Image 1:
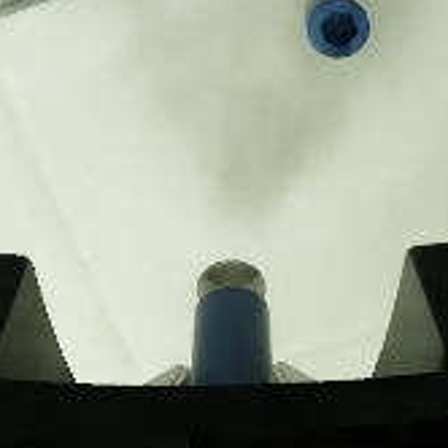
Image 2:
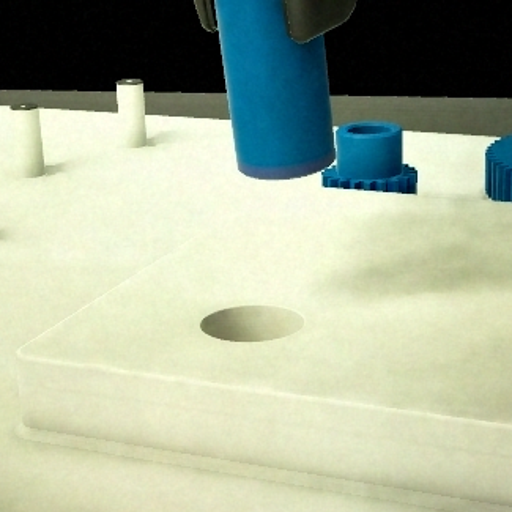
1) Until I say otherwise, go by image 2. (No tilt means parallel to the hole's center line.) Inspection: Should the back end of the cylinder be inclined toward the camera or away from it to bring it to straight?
The back end should be inclined 4° away from the camera.

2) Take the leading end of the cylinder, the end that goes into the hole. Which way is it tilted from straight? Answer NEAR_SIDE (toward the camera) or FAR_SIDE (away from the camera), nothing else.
FAR_SIDE

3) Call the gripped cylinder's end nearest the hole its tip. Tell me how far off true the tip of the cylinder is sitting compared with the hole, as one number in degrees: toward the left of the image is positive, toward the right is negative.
-5°

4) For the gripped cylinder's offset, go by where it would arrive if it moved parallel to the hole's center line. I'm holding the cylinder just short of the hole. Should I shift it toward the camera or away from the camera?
I should shift it toward the camera.

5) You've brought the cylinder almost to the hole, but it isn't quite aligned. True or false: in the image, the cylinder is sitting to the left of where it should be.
False

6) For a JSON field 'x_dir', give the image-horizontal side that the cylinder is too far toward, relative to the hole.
right
